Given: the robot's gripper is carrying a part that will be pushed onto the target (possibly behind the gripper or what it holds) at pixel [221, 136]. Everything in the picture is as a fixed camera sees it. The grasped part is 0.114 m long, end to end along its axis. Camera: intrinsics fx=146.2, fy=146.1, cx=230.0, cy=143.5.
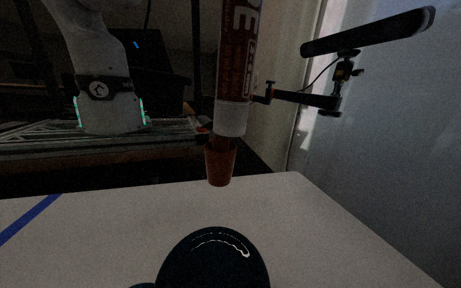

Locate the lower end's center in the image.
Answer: (229, 131)

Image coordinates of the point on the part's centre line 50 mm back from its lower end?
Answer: (239, 20)

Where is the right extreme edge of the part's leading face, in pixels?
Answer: (245, 133)

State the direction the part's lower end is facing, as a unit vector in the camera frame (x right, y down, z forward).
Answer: [-0.10, 0.92, 0.37]

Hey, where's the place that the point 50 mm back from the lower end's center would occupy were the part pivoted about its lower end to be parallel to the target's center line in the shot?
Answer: (236, 20)

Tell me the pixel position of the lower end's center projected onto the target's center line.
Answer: (221, 131)

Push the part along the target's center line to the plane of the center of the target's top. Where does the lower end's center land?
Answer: (228, 136)

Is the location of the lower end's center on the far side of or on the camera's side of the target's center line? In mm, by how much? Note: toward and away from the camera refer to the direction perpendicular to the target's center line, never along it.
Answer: far side, 0.7 mm

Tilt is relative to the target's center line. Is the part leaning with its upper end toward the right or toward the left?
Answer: Its upper end is leaning toward the right.

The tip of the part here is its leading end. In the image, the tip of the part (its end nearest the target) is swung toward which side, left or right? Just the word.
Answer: left
